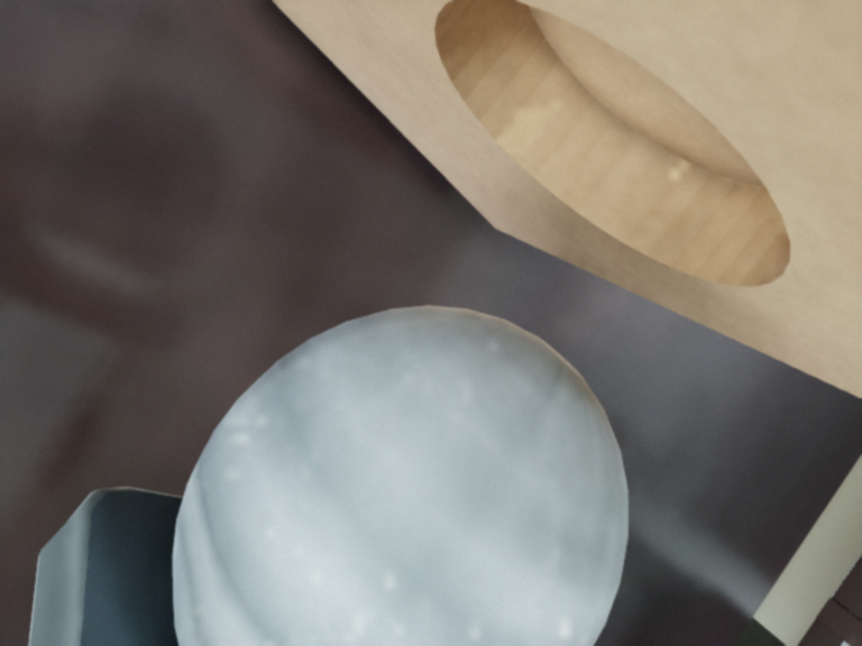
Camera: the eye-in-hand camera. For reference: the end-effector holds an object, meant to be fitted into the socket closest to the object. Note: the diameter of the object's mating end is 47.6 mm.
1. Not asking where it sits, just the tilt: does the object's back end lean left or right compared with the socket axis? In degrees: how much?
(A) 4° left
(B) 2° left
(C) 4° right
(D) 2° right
A

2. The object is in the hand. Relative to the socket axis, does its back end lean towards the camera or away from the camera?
Away

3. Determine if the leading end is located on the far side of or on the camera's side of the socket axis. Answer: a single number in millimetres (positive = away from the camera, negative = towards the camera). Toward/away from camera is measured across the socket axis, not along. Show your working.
Leading end at [559, 357], socket at [595, 158]
Gap along the axis ≈ 21.9 mm
Pushed straight in, it lands at [669, 220]
Its miss has a component of 5.9 px away from the camera
Scale that way ≈ 2.76 px/mm
Offset = 5.9 / 2.76 = 2.1 mm
So: 2.1
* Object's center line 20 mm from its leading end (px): [454, 470]
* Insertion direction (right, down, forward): [0.62, -0.78, 0.00]
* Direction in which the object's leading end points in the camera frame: [0.65, -0.74, -0.18]
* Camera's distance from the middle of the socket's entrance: 8.8 cm
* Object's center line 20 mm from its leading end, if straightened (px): [459, 483]
